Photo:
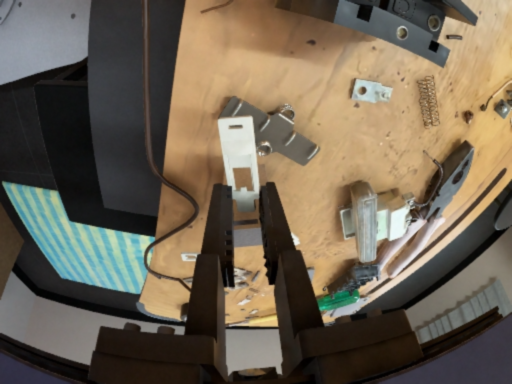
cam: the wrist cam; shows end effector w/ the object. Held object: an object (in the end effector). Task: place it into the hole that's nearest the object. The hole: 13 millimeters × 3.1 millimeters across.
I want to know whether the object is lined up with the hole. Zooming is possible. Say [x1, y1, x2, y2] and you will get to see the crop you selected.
[130, 90, 350, 310]
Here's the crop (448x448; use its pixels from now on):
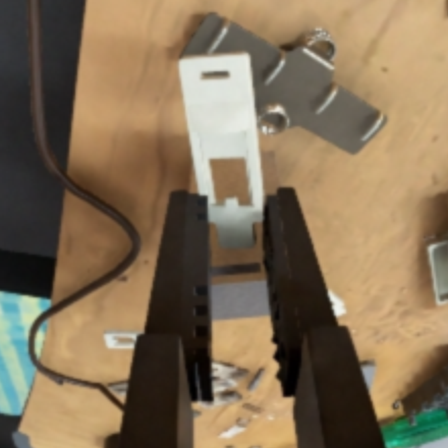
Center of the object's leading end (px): (237, 245)
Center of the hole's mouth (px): (234, 269)
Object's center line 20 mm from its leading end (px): (225, 156)
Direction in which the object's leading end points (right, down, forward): [0.09, 0.86, 0.50]
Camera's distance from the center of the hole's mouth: 12.5 cm
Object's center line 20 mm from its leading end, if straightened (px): (228, 170)
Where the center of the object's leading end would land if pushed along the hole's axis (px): (245, 300)
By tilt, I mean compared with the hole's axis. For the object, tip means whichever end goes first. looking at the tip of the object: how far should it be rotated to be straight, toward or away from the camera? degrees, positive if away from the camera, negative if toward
+15°
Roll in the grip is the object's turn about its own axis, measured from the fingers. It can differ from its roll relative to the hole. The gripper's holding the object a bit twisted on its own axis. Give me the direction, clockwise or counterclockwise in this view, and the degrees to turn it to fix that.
Counterclockwise, 13°
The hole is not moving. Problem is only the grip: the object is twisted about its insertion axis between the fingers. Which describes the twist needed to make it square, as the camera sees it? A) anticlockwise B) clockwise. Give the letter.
A
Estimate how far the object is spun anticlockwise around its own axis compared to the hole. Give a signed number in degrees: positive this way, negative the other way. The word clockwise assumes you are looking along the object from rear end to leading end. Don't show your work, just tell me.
-12
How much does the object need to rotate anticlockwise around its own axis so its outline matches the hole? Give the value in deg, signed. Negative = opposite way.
12
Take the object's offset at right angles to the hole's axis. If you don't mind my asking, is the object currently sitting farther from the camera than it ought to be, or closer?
closer
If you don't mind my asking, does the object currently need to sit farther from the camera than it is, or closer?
farther
